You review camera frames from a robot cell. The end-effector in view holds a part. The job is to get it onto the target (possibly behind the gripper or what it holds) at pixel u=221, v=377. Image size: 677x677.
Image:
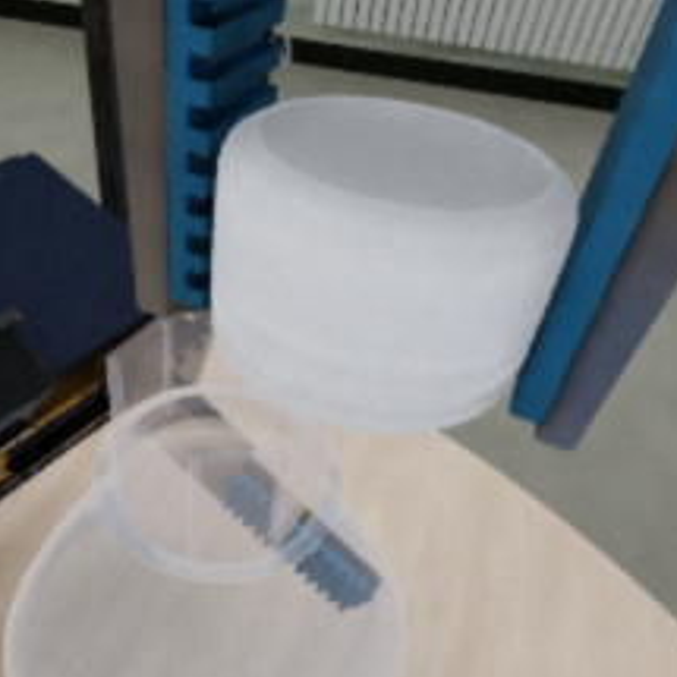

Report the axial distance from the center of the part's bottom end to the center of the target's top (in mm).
7.6
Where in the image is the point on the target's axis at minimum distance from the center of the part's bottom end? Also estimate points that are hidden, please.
(224, 326)
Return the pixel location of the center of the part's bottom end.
(360, 344)
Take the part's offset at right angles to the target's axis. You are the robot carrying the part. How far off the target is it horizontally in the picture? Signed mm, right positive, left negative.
+15.0 mm
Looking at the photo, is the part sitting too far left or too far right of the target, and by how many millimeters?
Too far right, 15.0 mm
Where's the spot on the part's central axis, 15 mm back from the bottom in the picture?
(388, 216)
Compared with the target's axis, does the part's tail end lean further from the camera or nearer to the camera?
Further
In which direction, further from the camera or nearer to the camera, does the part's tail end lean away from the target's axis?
Further
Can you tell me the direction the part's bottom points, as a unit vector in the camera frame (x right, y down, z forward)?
[-0.12, 0.77, 0.63]
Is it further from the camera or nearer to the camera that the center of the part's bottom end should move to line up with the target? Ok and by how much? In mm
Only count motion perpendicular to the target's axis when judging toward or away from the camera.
0.0 mm
